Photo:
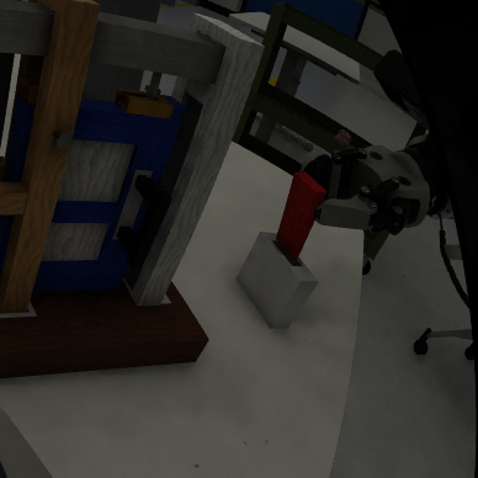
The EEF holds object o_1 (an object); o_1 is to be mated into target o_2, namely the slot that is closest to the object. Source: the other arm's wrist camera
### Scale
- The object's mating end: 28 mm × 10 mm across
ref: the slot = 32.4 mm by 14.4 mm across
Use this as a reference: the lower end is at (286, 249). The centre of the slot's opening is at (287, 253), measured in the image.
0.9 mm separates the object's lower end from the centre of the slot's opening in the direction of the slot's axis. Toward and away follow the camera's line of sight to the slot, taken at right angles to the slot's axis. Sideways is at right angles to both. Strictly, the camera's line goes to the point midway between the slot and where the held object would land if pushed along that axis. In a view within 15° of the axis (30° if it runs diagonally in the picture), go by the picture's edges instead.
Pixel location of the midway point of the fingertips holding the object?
(303, 202)

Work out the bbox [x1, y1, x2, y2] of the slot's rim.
[271, 240, 303, 266]

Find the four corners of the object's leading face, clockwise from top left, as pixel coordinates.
(274, 238), (279, 238), (297, 259), (293, 260)

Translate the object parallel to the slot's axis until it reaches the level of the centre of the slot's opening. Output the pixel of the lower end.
(285, 249)

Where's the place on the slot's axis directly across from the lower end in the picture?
(287, 252)

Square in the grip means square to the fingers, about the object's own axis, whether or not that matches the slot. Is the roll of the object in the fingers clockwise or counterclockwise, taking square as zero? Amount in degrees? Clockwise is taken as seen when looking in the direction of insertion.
Counterclockwise, 6.2 deg

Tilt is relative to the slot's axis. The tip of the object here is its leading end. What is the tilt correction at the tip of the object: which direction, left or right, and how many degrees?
Left, 6.5°

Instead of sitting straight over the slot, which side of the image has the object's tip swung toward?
Right

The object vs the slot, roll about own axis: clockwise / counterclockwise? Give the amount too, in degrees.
Counterclockwise, 1.0 deg

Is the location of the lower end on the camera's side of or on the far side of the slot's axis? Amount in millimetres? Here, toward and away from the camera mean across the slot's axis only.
Unclear from this view: somewhere between 1 mm to the camera's side and 11 mm to the far side. I'd look again from closer, or from another side.
